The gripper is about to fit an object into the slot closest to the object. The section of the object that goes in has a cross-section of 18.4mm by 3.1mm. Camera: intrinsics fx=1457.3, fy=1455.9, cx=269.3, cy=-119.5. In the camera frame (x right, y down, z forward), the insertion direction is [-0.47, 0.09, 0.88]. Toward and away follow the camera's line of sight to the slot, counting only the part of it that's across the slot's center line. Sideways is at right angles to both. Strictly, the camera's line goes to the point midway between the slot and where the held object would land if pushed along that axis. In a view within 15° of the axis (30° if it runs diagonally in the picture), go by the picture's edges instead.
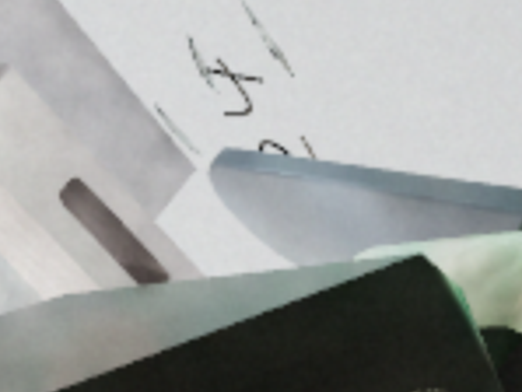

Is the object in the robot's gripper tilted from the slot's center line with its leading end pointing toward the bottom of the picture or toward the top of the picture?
down
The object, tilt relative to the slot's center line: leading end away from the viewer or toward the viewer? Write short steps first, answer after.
If it were straight, the object would be seen about 27° from end-on
It's seen about 33° from end-on
Its rear end leans 33 - 27 = 6° away from the viewer, so its leading end points toward the viewer
Answer: toward
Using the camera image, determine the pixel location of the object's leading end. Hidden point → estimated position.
(238, 207)
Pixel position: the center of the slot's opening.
(115, 237)
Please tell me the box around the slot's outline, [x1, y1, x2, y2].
[54, 172, 173, 300]
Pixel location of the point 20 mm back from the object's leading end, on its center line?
(349, 220)
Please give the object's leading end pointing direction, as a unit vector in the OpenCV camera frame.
[-0.56, 0.12, 0.82]
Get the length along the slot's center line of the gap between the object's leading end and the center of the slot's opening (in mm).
31.6
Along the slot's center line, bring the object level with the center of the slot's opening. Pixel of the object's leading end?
(128, 181)
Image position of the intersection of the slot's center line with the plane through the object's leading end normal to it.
(224, 273)
